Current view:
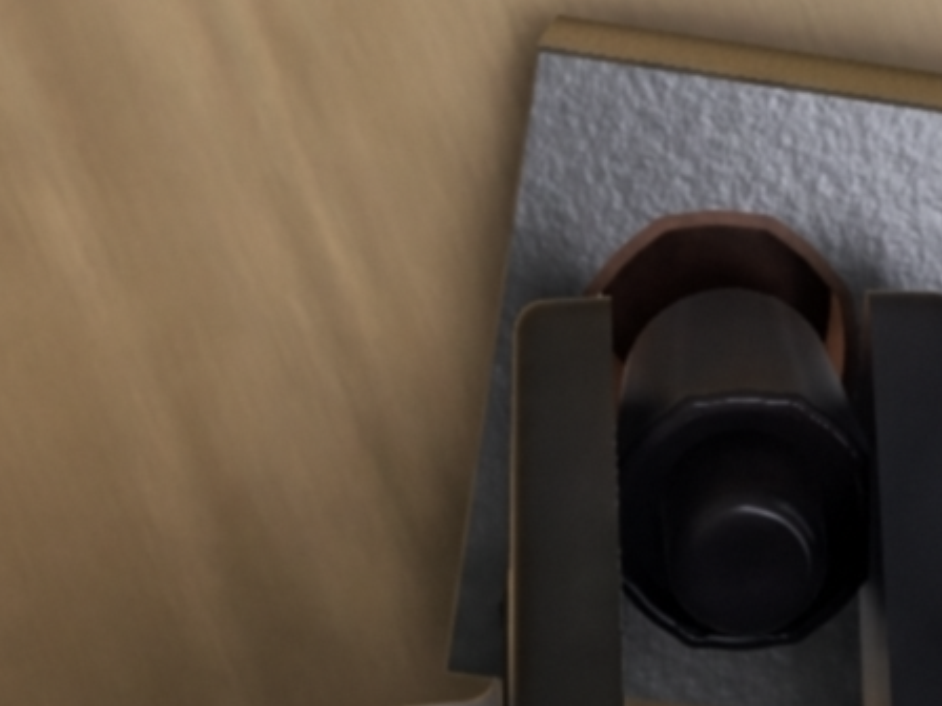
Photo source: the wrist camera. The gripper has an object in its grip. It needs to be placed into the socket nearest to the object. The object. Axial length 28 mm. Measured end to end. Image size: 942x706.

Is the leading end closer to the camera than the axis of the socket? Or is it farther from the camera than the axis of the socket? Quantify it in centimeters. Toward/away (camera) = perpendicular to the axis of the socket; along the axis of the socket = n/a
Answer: 0.05 cm farther

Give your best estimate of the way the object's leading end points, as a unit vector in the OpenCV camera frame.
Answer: [-0.06, -0.19, 0.98]

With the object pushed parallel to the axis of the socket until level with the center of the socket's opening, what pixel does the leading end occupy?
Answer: [726, 355]

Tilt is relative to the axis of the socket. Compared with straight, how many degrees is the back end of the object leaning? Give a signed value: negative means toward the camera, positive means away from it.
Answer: +7°

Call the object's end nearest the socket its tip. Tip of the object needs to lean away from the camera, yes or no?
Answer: Yes

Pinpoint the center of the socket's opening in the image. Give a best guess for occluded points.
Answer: [717, 350]

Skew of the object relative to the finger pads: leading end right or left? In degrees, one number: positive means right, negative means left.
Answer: -1

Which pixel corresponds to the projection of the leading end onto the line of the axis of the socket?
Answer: [717, 380]

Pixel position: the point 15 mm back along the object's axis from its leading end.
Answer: [737, 474]

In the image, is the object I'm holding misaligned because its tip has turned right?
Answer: No

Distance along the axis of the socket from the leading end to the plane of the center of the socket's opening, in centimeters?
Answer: 0.84 cm

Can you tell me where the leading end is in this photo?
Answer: [727, 386]
